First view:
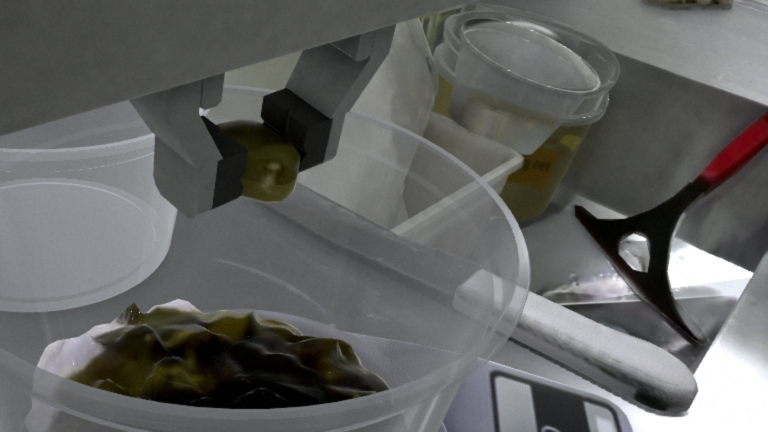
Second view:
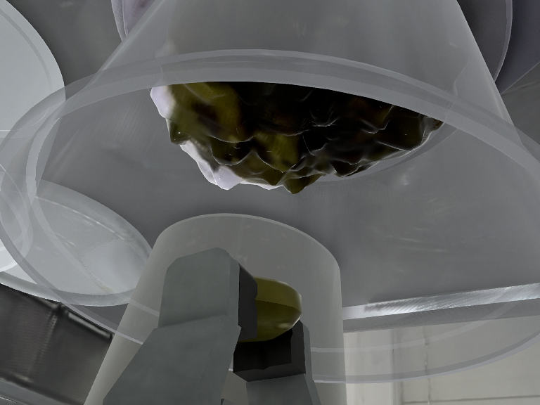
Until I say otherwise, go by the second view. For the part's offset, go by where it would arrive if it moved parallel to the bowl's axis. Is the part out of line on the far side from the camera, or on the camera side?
On the camera side, 3.2 mm.

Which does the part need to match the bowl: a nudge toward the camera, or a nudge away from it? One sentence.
It needs a nudge away from the camera.

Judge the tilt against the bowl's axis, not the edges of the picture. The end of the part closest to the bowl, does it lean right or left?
It leans left.

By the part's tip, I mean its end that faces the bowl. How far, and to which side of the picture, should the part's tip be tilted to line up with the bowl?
8° to the right

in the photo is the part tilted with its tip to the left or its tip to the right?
left

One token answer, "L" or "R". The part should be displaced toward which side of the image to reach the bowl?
R

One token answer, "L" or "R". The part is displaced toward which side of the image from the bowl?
L

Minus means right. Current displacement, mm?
7.7 mm
